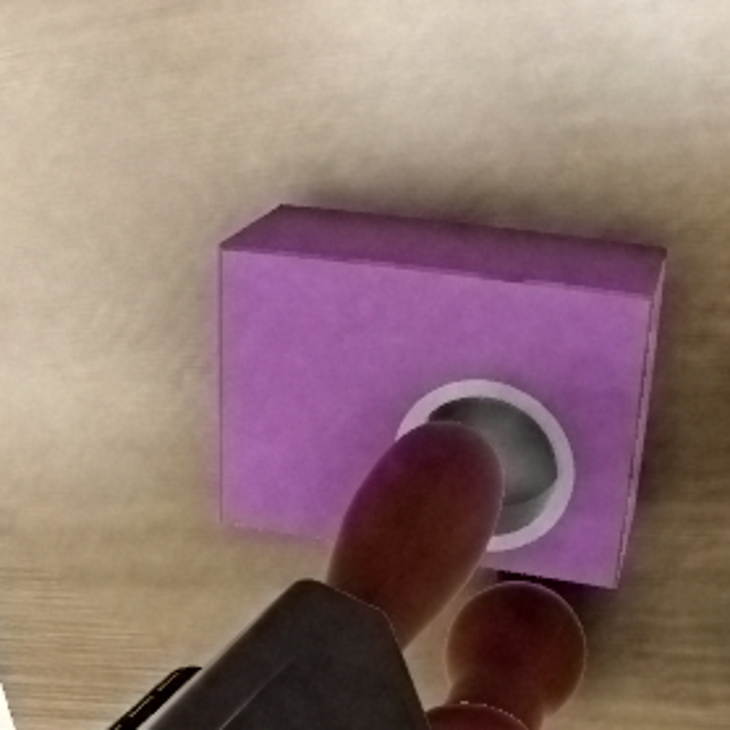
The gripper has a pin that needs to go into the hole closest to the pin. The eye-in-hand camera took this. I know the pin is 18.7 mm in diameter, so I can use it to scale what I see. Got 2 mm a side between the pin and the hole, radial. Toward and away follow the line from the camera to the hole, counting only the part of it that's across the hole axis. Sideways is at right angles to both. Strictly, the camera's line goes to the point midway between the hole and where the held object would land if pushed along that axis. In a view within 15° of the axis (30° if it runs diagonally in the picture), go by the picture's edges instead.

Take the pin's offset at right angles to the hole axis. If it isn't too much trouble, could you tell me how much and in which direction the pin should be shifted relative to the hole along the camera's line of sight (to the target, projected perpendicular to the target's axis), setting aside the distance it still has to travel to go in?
1.0 mm away from the camera
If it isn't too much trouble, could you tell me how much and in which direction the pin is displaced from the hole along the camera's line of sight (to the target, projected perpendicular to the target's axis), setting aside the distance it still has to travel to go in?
1.0 mm toward the camera
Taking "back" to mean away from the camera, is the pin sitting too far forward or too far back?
too far forward
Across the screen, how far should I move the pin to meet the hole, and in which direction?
4.0 mm to the right
